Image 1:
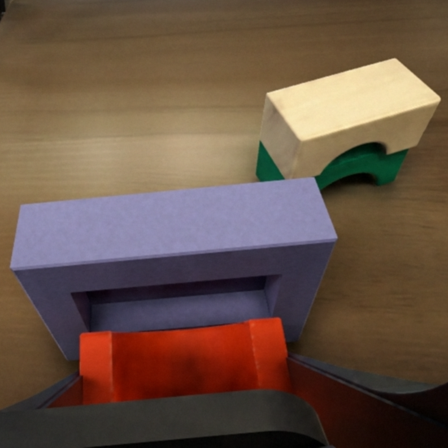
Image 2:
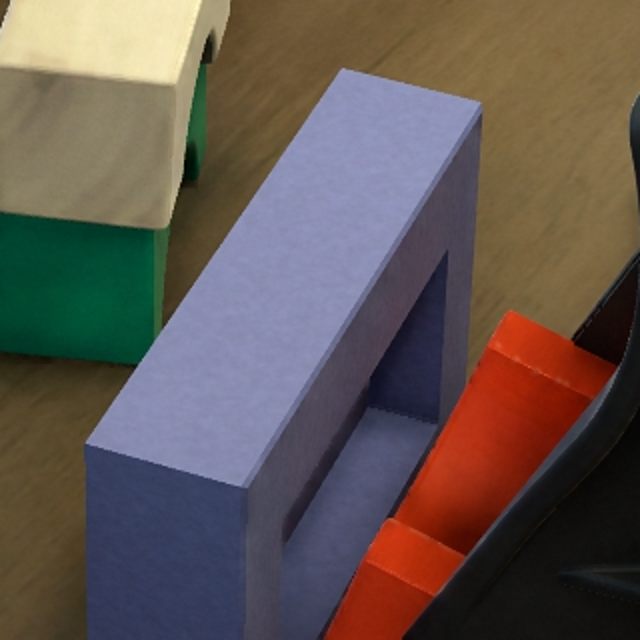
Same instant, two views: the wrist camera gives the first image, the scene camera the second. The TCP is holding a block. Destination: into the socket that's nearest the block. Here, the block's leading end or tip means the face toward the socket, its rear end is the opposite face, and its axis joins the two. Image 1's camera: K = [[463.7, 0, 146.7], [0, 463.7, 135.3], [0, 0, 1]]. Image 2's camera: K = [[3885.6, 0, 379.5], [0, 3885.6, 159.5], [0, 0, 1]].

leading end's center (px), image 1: (179, 328)
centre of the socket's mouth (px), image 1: (177, 307)
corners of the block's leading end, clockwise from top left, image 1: (79, 331), (281, 316), (263, 325), (94, 338)
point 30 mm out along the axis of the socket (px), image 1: (188, 410)
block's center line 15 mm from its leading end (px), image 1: (184, 380)
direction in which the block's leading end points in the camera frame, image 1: [-0.06, -0.89, 0.46]
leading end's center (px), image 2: (404, 494)
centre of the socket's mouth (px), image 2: (365, 471)
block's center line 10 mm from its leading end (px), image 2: (467, 528)
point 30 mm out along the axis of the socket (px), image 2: (567, 527)
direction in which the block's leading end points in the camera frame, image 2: [-0.88, -0.47, 0.09]
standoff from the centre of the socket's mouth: 6 mm
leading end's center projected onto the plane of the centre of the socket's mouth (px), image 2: (364, 483)
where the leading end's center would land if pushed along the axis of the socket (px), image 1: (177, 310)
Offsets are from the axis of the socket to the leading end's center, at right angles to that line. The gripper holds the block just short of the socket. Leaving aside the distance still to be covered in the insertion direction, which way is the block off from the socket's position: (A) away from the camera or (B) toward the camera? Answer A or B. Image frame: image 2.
A
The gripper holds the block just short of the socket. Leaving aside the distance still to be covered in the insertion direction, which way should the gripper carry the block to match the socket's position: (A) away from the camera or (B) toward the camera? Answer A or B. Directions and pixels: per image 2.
B
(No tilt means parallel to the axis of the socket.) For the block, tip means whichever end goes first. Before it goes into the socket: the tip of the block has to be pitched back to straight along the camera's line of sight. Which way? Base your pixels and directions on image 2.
Away from the lens
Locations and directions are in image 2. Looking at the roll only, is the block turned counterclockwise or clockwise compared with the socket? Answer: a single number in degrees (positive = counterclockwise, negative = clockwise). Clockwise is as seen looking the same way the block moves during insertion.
-1
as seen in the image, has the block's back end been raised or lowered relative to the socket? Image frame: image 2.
it's been lowered.
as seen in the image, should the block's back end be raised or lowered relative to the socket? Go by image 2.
it should be raised.
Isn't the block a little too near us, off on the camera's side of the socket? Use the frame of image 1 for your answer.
No
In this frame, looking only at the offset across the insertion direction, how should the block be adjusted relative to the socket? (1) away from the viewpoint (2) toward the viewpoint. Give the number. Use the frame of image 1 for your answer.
2
